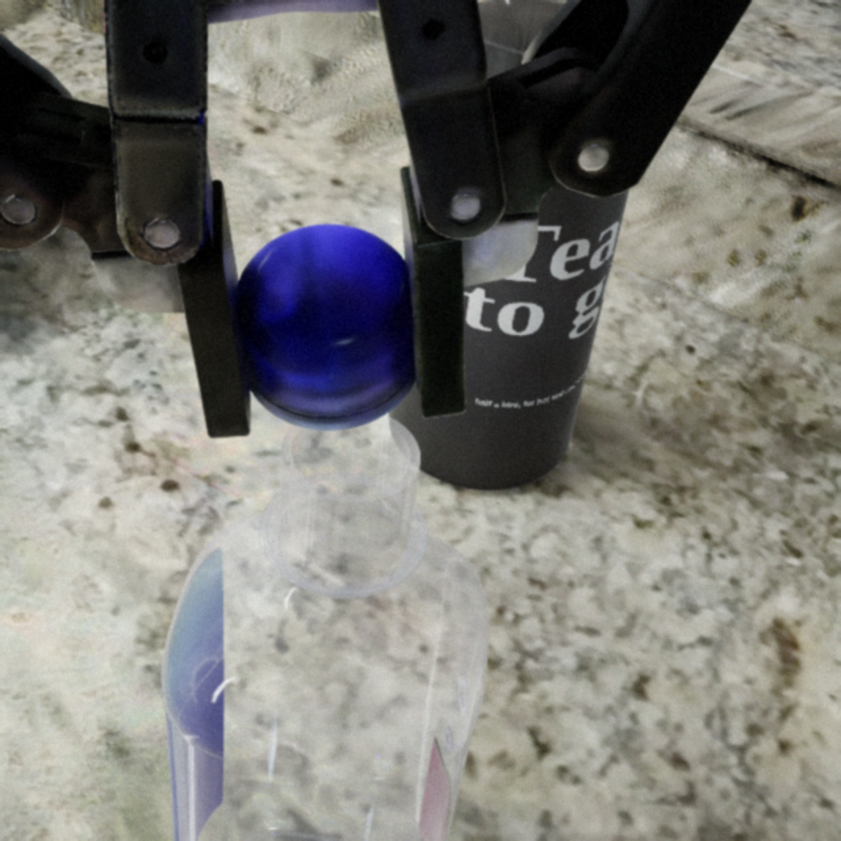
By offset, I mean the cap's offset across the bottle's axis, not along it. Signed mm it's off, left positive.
5 mm

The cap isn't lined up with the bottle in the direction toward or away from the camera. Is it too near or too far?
Too far

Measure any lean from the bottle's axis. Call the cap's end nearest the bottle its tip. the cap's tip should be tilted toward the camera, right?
yes

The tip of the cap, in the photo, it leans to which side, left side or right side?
right

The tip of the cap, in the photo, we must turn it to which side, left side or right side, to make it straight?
left
